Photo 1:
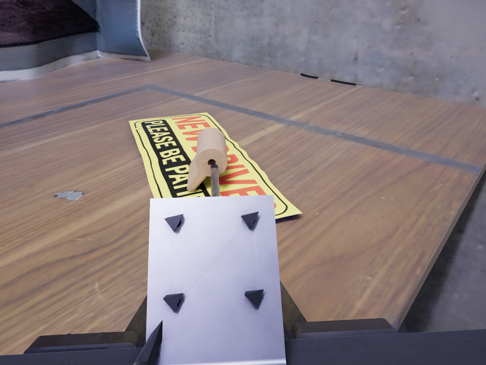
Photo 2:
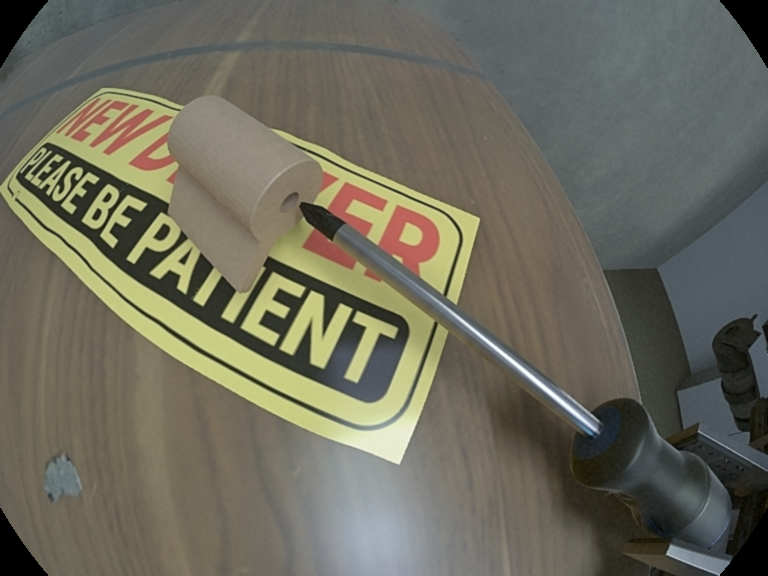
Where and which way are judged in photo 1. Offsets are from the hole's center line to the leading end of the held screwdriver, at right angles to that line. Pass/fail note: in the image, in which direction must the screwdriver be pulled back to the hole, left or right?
Left

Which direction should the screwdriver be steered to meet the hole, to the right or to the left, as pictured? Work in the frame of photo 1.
It should be steered to the left.

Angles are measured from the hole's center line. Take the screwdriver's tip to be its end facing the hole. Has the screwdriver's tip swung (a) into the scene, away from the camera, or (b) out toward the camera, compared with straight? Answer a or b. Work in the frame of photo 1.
a

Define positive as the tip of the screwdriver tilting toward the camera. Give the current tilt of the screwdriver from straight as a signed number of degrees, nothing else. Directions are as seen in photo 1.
-3
